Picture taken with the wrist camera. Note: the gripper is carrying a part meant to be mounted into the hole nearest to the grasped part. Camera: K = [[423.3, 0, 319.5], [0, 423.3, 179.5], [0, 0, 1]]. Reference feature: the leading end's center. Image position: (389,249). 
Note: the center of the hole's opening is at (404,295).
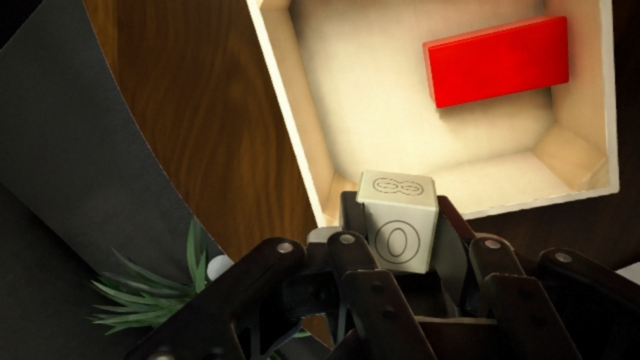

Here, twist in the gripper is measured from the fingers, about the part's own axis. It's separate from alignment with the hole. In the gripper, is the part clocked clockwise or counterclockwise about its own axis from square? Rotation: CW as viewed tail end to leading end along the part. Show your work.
Across its leading end, its midline runs from (353,244) to (426,254)
Square in the fingers, that would run from (353,248) to (425,251)
So it's rolled about 10° clockwise
Final answer: Clockwise

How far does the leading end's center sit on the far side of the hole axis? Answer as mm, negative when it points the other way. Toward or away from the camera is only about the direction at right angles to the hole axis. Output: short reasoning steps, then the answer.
Leading end at (389,249), hole at (404,295)
Gap along the axis ≈ 23.8 mm
Pushed straight in, it lands at (397,295)
Its miss has a component of 0.8 px away from the camera
Scale that way ≈ 1.43 px/mm
Offset = 0.8 / 1.43 = 0.6 mm
Final answer: 0.6

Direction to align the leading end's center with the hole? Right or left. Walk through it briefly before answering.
Leading end at (389,249), hole at (404,295)
Gap along the axis ≈ 23.8 mm
Pushed straight in, it lands at (397,295)
Its miss has a component of 7.2 px left
Scale that way ≈ 2.3 px/mm
Offset = 7.2 / 2.3 = 3.1 mm
Final answer: Right

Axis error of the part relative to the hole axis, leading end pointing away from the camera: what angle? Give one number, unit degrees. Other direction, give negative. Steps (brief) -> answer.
Leading end at (389,249)
20 mm back along its center line: (395,208)
If it were straight, that would be at (382,207)
The difference has a component of 1.5 px toward the camera
At about 1.07 px/mm, that's 1.5 / 1.07 = 1.4 mm
Its tail end leans asin(1.4 / 20) = 4° that way, so its leading end points away from the camera
Final answer: 4

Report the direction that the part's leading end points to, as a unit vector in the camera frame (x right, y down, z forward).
[-0.05, 0.90, 0.43]

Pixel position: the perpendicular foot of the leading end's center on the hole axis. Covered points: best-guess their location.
(397,249)
